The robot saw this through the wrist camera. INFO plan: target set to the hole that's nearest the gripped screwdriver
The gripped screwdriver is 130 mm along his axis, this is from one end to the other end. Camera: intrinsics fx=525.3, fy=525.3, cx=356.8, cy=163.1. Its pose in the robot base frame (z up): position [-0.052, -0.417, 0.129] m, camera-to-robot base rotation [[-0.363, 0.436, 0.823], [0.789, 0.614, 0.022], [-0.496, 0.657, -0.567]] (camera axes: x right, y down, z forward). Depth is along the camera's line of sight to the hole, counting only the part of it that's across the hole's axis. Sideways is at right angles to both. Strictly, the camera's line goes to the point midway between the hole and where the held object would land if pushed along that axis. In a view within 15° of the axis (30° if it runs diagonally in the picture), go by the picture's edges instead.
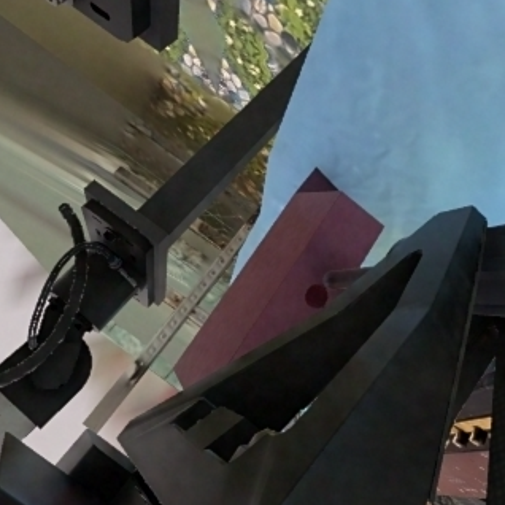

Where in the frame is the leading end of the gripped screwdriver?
(329, 280)

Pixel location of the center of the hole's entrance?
(316, 296)

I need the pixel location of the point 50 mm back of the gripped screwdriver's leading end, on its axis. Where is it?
(408, 276)

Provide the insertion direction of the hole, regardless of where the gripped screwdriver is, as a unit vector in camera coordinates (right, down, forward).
[-0.46, 0.07, 0.89]

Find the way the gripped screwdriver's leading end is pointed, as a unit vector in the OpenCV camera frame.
[-0.47, 0.21, 0.85]

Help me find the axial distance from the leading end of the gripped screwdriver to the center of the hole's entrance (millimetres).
1.7 mm

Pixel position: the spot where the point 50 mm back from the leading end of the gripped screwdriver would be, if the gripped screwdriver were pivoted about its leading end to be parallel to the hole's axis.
(405, 304)

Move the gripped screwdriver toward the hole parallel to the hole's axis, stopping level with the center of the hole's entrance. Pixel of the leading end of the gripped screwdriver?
(327, 279)

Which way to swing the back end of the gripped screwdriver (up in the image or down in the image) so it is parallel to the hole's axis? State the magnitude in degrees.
Down, 8 degrees

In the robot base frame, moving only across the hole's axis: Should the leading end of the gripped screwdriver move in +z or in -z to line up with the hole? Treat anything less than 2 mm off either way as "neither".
+z

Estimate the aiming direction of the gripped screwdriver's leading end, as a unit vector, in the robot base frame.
[0.97, -0.22, -0.11]

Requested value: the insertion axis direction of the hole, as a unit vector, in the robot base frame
[0.93, -0.30, -0.23]

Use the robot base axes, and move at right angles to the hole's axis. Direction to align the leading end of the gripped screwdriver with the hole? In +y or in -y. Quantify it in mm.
+y, 0.4 mm

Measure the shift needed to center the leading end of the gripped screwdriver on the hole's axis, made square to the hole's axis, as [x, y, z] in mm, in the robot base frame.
[1.8, 0.4, 6.7]

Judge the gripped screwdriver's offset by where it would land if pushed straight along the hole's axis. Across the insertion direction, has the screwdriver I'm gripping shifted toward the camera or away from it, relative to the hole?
It has shifted away from the camera.

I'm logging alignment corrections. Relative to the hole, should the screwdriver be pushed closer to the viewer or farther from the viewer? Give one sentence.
It should be pushed closer to the viewer.
